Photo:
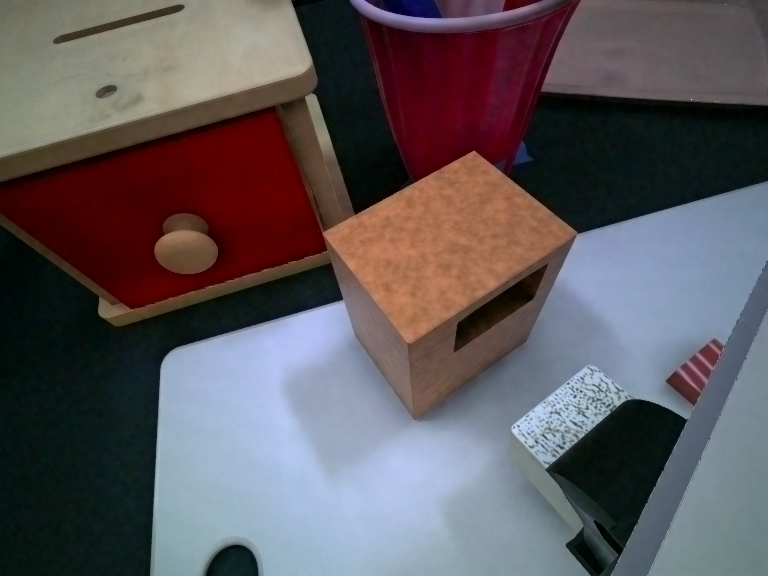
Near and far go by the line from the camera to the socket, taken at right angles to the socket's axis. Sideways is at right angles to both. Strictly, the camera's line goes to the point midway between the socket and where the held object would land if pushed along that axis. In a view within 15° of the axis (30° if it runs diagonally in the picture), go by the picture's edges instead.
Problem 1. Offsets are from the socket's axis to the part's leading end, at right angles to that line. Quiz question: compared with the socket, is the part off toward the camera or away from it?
Away from it
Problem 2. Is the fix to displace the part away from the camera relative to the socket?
No
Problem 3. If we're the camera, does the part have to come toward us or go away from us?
toward us
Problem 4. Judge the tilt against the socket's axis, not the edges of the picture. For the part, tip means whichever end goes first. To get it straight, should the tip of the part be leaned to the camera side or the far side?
Lean it 8° to the camera side.
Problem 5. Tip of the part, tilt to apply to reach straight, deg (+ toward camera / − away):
8°
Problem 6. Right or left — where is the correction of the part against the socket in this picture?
Right
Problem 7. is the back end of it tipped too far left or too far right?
right
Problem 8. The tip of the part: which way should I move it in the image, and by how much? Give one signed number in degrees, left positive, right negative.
-5°
